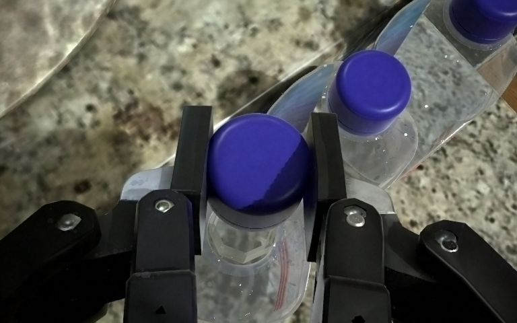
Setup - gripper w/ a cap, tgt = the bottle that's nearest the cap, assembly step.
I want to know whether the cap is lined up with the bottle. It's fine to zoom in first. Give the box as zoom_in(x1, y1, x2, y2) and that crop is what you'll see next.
zoom_in(150, 110, 350, 310)
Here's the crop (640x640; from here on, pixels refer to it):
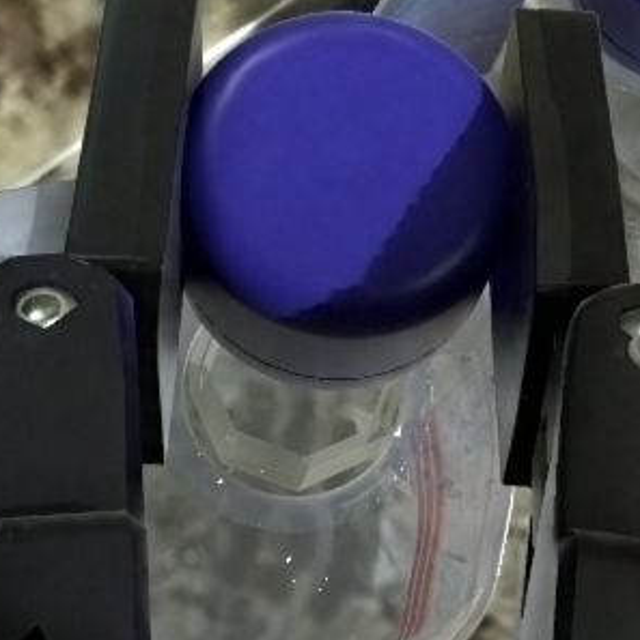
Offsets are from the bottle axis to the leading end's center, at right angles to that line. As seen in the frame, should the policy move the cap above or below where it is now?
Below
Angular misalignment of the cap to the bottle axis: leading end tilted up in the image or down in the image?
Down
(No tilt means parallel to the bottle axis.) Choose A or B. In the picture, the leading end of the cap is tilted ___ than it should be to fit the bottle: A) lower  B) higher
A
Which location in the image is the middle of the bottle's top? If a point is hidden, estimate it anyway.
(303, 357)
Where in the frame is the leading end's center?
(332, 237)
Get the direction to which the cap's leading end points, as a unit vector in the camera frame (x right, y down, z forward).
[-0.08, 0.37, 0.93]
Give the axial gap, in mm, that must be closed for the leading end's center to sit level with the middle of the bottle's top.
Can't tell exactly from nearly end-on: roughly 23 to 43 mm. A side view would help.
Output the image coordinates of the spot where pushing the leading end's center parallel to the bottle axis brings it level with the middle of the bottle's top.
(310, 306)
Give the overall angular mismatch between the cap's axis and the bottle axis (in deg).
4°
